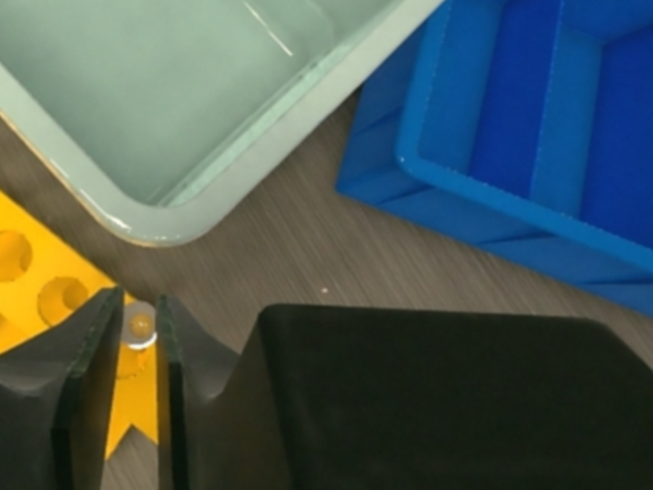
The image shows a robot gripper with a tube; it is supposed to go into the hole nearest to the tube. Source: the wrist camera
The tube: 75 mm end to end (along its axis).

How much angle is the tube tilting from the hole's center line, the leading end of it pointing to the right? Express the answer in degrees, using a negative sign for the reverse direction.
+4.3
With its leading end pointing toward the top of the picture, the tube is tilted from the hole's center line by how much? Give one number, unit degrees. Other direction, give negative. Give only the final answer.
-5.0
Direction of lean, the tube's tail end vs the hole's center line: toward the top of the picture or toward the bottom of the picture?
Up
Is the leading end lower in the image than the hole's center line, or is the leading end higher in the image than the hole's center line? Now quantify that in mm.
Higher, 10.8 mm
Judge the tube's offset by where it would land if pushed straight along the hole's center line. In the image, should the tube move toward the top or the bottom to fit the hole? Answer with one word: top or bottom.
bottom
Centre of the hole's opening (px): (122, 350)
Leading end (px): (141, 325)
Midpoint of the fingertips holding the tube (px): (139, 284)
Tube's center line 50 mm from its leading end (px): (139, 324)
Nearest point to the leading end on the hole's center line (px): (123, 353)
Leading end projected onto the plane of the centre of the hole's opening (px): (140, 323)
